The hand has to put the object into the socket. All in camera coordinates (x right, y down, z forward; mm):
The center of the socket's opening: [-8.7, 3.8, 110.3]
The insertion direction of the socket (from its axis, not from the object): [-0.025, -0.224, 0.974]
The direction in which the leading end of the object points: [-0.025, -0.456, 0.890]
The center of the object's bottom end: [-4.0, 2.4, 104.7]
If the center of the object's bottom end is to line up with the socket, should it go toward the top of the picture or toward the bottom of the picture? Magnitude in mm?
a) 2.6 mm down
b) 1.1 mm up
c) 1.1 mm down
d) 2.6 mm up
a
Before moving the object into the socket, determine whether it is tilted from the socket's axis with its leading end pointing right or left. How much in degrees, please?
Left, 0.1°
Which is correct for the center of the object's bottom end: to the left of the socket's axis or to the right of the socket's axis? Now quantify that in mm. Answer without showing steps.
Right, 4.6 mm
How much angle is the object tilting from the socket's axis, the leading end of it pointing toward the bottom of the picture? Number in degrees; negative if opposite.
-14.2
